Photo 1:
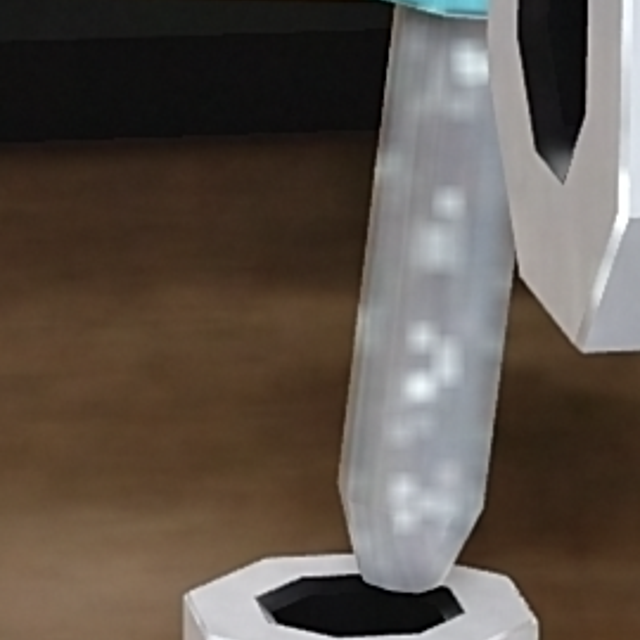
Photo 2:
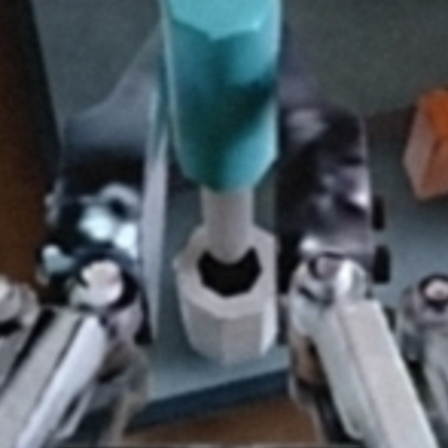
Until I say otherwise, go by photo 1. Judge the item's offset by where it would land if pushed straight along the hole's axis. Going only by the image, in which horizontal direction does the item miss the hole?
Rightward
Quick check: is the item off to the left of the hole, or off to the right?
It's off to the right.
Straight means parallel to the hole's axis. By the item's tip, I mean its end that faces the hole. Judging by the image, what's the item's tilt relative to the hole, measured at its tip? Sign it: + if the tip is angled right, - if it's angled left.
-6°
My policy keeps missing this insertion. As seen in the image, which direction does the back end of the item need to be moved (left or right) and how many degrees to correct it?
Left, 6 degrees
